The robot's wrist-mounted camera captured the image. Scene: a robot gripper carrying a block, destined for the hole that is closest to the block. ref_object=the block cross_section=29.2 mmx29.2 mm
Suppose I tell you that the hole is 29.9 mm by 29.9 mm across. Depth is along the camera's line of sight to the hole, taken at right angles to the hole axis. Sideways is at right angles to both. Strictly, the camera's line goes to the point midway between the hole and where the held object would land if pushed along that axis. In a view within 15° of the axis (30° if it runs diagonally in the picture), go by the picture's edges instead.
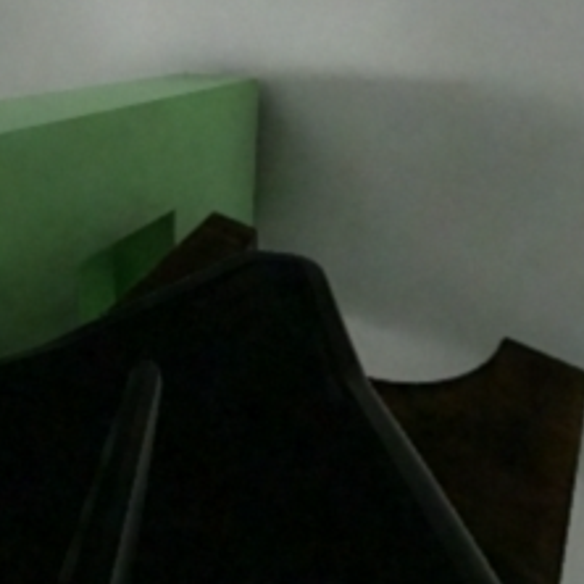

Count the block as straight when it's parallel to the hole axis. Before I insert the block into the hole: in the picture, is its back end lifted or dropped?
Dropped

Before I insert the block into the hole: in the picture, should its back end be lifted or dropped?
Lifted

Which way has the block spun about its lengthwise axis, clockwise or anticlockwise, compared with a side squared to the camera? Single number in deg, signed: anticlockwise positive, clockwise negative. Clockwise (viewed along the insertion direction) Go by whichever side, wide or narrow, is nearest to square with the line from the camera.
-28

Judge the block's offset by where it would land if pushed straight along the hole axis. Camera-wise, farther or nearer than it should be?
Nearer

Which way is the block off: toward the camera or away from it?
Toward the camera, 3.7 mm.

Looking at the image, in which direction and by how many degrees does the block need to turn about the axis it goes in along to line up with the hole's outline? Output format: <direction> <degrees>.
clockwise 18

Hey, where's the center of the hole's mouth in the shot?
(134, 299)

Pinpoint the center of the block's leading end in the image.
(172, 311)

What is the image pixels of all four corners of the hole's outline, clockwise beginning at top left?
(76, 263), (175, 208), (175, 325), (86, 407)

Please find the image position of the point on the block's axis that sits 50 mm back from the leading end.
(457, 482)

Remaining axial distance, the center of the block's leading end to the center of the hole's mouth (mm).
11.2 mm

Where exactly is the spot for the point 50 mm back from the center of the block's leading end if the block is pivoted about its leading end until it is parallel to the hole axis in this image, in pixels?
(473, 419)

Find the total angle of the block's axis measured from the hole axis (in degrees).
9°
